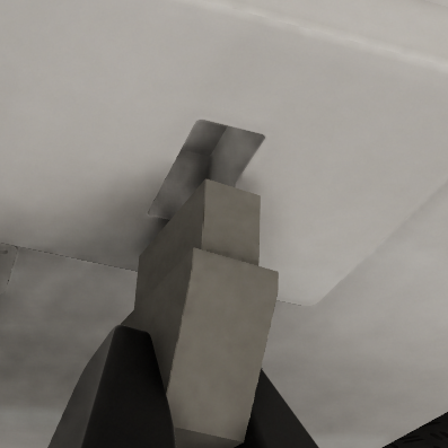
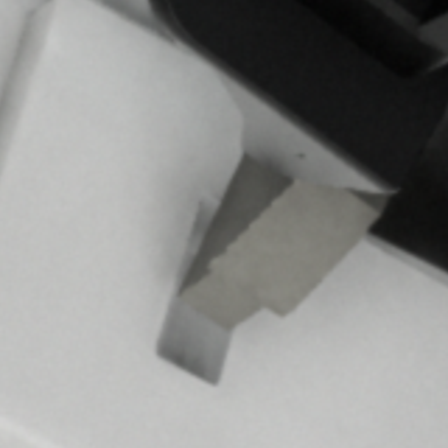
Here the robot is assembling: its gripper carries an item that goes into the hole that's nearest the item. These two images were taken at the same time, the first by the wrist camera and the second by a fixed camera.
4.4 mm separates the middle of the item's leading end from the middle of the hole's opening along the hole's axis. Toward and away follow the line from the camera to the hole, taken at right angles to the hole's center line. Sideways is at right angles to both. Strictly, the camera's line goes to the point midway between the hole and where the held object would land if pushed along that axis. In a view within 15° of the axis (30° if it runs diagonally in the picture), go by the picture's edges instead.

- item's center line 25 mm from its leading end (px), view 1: (182, 438)
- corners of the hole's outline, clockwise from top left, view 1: (197, 119), (266, 136), (205, 228), (146, 215)

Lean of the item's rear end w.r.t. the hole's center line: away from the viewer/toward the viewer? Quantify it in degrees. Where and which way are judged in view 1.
toward, 1 degree
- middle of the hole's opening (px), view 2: (210, 289)

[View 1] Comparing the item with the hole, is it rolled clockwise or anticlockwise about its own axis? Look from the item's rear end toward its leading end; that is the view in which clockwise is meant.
clockwise

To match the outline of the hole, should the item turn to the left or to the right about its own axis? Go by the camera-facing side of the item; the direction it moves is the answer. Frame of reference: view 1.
left

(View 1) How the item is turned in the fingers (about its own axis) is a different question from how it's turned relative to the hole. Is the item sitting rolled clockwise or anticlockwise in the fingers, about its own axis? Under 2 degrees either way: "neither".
neither
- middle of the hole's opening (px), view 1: (201, 179)
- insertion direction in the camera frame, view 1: [0.10, -0.89, 0.46]
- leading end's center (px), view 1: (195, 228)
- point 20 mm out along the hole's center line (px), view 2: (310, 219)
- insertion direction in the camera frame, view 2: [-0.51, 0.32, 0.80]
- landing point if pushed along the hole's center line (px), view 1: (198, 196)
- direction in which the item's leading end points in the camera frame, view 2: [-0.51, 0.31, 0.81]
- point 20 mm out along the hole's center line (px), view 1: (190, 340)
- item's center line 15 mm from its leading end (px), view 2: (309, 191)
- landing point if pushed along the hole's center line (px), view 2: (213, 259)
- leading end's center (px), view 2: (235, 243)

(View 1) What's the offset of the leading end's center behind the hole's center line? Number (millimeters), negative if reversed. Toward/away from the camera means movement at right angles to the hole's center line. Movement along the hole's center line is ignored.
3.4

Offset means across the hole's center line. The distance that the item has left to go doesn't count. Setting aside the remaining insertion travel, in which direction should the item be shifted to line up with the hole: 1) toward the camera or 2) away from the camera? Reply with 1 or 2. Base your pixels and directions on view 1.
1

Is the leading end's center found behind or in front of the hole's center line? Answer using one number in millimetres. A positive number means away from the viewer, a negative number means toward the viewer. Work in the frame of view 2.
2.5

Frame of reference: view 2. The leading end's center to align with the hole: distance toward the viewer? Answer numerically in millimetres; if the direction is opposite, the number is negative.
2.5

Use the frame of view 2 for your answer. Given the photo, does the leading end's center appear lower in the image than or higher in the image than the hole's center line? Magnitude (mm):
higher, 2.4 mm
